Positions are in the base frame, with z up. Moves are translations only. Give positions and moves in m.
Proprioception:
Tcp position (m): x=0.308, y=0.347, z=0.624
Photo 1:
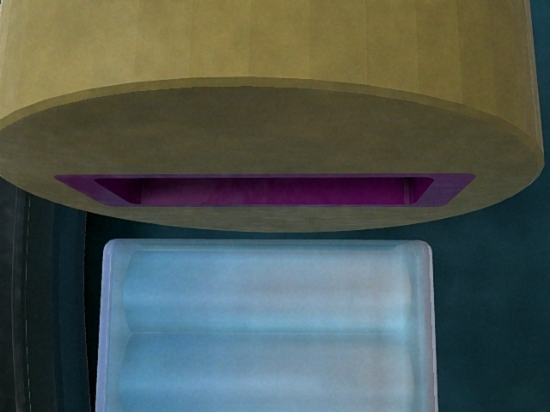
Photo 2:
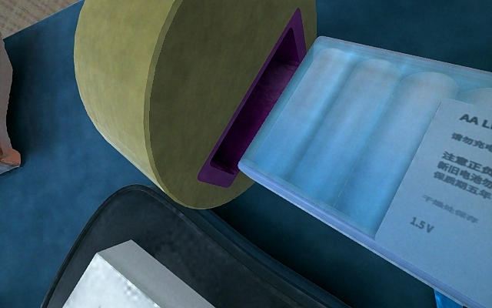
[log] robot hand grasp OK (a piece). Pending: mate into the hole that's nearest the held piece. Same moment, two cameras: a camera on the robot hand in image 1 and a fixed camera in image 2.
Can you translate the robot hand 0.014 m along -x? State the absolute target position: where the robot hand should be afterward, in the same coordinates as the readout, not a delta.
x=0.294, y=0.347, z=0.624
